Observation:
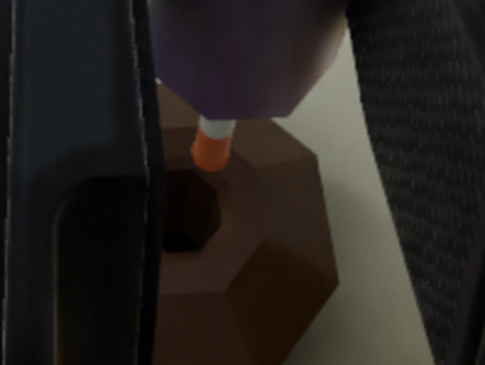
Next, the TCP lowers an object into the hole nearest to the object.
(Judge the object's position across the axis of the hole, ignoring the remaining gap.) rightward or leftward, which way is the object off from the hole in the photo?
rightward
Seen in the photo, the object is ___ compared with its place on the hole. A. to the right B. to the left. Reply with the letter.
A
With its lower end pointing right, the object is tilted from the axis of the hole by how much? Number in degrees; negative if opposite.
-0.9
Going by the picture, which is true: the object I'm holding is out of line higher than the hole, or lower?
higher
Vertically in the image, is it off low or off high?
High
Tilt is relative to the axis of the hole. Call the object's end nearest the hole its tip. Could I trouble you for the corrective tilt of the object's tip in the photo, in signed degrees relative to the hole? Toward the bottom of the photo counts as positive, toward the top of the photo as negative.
-3.1°
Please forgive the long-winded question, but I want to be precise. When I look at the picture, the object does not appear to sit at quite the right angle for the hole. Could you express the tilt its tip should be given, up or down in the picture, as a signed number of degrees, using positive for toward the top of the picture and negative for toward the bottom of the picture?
+3.1°
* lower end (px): (209, 158)
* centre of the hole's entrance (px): (180, 207)
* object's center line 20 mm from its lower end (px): (222, 95)
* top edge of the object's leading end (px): (208, 141)
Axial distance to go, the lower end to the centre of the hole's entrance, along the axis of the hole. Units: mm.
Hard to tell when looking along the axis: roughly 8 to 26 mm. A look from the side would help.
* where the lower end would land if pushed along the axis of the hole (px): (201, 195)
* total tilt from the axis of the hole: 3.3°
